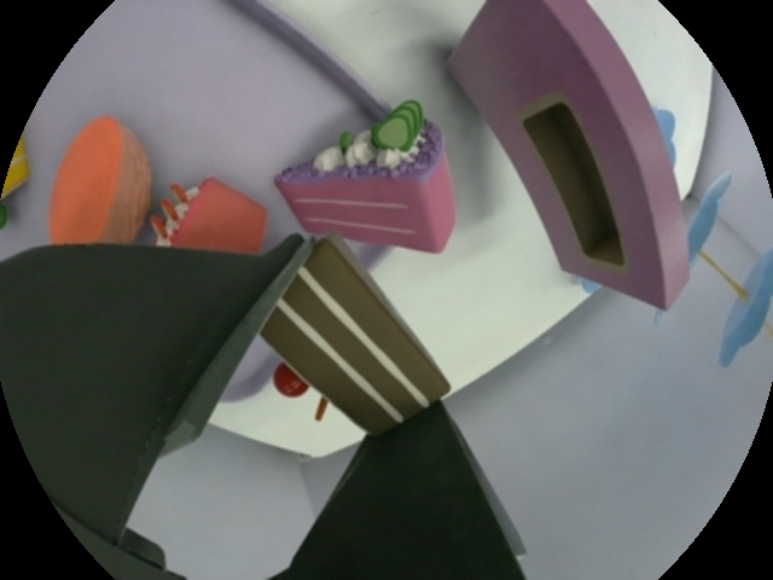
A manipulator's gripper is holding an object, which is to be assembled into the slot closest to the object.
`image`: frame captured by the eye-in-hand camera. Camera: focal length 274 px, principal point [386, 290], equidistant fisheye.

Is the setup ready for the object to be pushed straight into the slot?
No. Twist the object 3° anticlockwise, as seen from its rear end. Move the object 3.2 mm toward the bottom of the picture and 1.6 mm further from the camera. Then slide it straight in.
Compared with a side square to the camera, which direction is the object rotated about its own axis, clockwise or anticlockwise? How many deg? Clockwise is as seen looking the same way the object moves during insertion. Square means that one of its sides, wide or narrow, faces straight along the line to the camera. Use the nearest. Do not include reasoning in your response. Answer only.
23° clockwise
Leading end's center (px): [396, 310]
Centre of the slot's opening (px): [580, 190]
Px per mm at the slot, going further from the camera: 1.5
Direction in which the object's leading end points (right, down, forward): [0.81, -0.59, -0.07]
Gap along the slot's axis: 84.7 mm
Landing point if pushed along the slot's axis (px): [577, 181]
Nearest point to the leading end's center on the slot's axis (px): [402, 318]
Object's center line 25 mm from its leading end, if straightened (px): [335, 351]
